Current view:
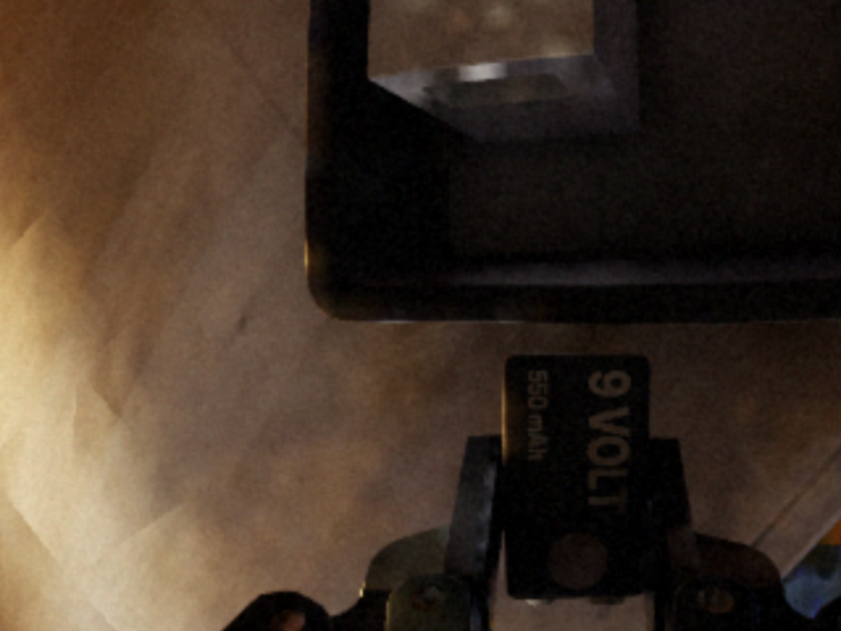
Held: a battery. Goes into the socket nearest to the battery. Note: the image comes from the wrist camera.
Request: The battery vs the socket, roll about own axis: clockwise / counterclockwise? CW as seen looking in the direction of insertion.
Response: Clockwise
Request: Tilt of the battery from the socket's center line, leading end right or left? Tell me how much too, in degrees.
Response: Right, 1°
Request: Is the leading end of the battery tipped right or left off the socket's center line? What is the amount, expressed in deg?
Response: Right, 1°
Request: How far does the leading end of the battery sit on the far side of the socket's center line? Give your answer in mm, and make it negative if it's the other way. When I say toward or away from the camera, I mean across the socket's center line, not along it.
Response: -11.2
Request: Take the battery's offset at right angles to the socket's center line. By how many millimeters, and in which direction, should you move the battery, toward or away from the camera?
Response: 11.2 mm away from the camera
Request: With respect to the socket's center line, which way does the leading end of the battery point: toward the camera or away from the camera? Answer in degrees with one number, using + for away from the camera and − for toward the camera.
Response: 1
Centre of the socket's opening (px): (498, 91)
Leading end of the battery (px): (574, 353)
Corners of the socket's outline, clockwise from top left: (418, 87), (553, 73), (574, 97), (451, 108)
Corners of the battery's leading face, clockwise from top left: (503, 350), (635, 351), (652, 356), (504, 355)
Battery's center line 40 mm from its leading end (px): (572, 561)
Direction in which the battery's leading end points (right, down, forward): [0.01, -0.99, -0.15]
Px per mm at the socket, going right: 5.0
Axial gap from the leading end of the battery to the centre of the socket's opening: 52.5 mm
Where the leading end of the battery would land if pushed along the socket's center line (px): (571, 74)
